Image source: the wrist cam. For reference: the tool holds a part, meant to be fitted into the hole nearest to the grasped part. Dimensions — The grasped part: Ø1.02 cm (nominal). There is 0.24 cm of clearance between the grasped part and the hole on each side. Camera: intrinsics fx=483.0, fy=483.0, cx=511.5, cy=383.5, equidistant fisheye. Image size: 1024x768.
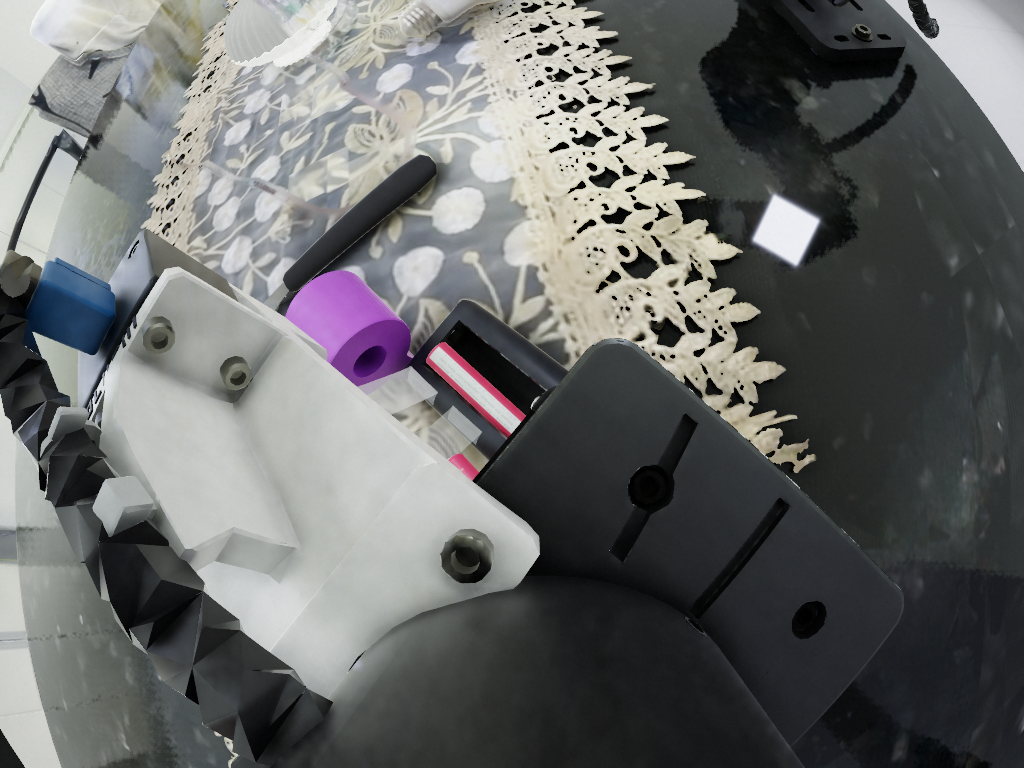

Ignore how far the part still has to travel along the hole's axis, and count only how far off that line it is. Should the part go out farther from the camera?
No
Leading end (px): [448, 460]
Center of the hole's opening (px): [370, 361]
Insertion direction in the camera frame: [-0.69, -0.64, 0.34]
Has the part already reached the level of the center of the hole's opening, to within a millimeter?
No
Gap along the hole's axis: 47.0 mm
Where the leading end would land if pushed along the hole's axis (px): [370, 375]
